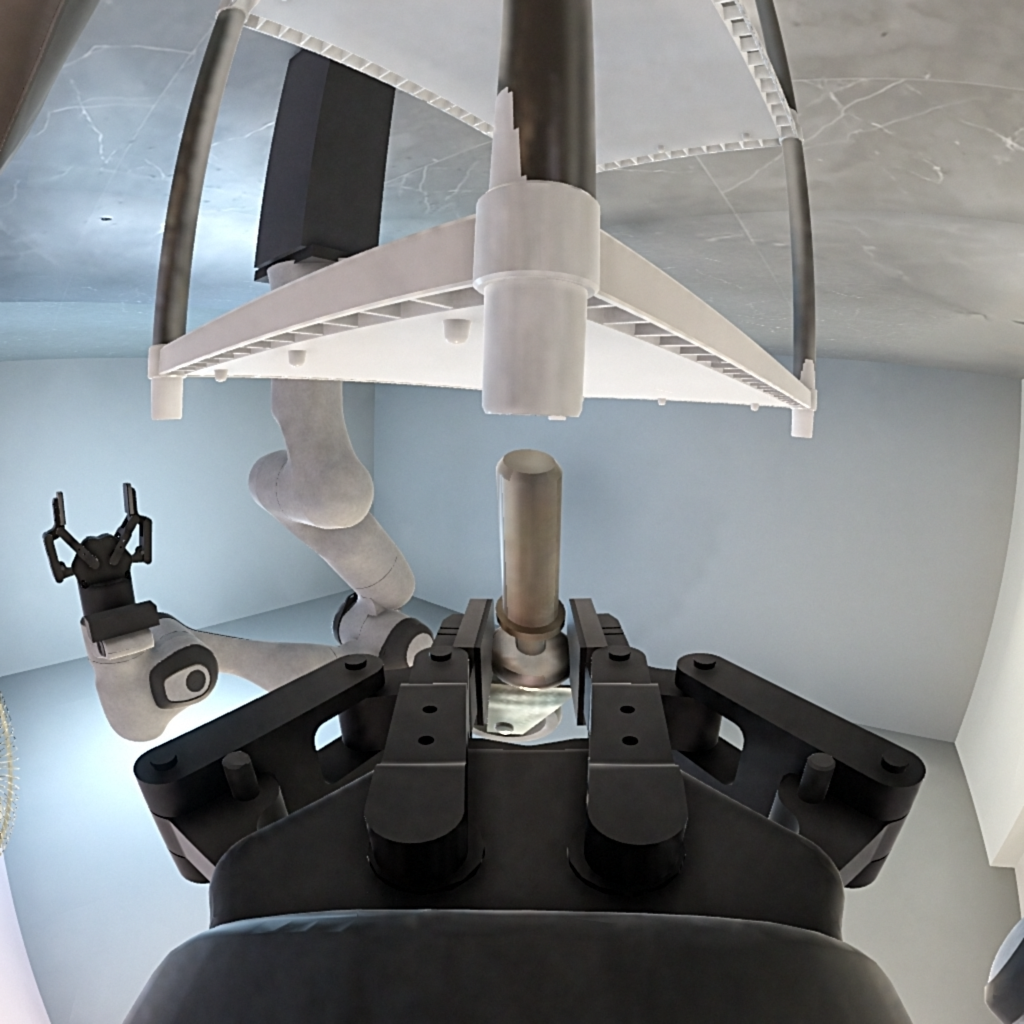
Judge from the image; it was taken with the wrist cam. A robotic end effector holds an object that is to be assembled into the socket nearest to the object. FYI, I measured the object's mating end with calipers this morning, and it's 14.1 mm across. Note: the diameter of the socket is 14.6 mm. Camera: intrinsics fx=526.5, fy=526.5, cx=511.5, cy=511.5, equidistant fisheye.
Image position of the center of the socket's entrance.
[531, 414]
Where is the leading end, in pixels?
[529, 460]
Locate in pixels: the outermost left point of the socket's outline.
[493, 413]
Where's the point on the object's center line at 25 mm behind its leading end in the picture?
[526, 549]
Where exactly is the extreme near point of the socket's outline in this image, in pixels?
[531, 414]
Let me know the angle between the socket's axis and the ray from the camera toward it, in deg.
90°
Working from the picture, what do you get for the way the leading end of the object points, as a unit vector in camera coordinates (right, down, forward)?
[0.00, -0.77, -0.63]
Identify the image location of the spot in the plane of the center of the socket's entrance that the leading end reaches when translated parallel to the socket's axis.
[530, 414]
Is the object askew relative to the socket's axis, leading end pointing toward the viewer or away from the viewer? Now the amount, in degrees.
Toward, 29°
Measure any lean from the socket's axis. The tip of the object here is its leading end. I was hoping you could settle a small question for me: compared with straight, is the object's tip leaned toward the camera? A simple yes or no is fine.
Yes
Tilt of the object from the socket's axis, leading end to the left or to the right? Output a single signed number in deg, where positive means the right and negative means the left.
0
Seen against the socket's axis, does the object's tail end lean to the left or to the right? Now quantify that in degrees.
0°
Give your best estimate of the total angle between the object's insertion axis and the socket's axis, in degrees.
29°
